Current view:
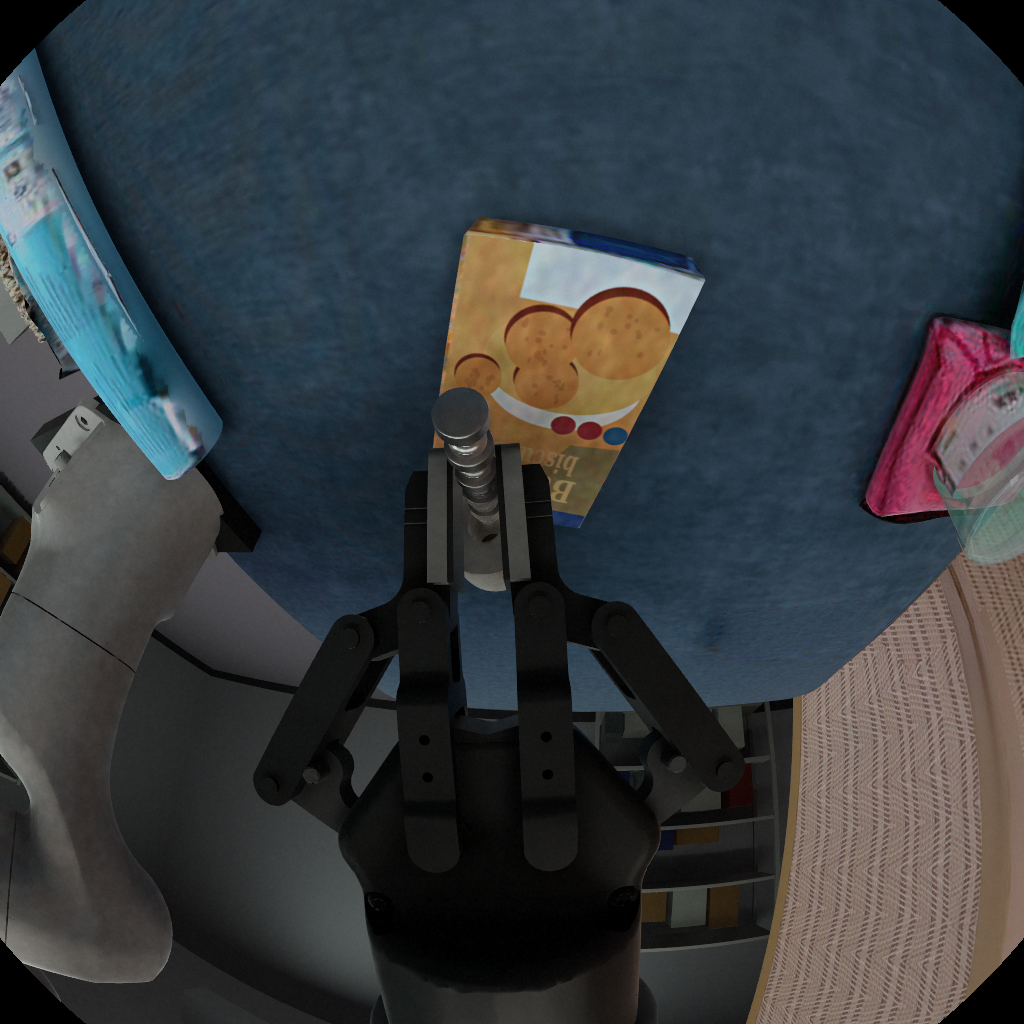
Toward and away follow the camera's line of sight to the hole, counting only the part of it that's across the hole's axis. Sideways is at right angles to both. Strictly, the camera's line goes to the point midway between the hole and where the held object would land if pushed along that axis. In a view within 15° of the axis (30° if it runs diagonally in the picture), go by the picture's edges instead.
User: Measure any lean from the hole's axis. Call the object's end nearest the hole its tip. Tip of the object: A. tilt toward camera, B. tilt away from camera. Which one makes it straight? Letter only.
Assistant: A
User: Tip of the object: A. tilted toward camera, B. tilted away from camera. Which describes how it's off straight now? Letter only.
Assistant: B
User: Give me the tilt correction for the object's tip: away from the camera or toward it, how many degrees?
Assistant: Toward the camera, 4°
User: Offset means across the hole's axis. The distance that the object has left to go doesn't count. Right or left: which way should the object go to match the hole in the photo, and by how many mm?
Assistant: Left, 3 mm
